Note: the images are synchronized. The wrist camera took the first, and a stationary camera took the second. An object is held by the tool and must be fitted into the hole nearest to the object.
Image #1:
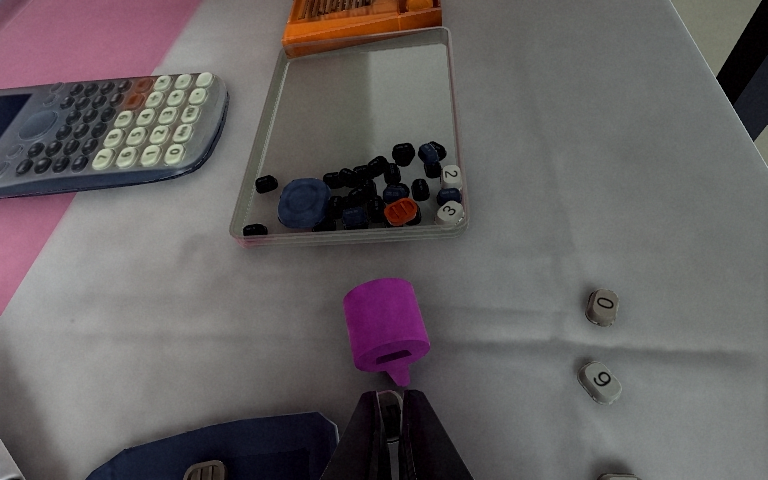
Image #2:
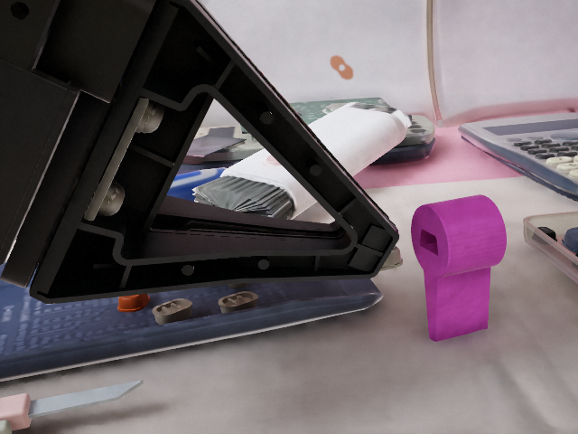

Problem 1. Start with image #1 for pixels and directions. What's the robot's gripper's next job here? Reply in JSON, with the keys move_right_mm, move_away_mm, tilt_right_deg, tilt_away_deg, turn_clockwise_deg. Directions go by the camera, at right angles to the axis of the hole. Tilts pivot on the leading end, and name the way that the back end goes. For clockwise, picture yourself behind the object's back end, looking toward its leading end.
{"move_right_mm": 4.1, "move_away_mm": -3.3, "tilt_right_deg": 0, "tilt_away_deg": -2, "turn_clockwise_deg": 0}
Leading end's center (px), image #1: (383, 389)
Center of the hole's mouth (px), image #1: (392, 356)
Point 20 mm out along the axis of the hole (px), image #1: (414, 444)
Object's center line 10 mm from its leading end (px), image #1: (393, 433)
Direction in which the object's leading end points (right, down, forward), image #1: [-0.22, -0.81, 0.54]
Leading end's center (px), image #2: (399, 252)
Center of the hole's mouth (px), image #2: (428, 241)
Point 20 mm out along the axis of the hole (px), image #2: (357, 255)
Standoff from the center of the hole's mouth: 6.2 mm
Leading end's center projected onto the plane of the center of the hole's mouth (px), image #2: (420, 247)
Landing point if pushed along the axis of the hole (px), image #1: (377, 365)
